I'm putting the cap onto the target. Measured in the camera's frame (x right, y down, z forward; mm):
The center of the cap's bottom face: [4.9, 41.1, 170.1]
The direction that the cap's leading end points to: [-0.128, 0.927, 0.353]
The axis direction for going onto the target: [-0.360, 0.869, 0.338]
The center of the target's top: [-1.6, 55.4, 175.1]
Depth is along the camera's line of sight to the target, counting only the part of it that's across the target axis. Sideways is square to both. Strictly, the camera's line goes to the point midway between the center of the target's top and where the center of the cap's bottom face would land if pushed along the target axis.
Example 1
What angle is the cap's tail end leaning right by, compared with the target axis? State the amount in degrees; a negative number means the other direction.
-13.4
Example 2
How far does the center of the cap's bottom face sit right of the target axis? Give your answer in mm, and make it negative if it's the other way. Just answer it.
0.4
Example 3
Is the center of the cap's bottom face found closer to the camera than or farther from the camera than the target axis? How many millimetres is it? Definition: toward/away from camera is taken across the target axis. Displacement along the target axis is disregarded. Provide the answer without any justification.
0.7 mm farther
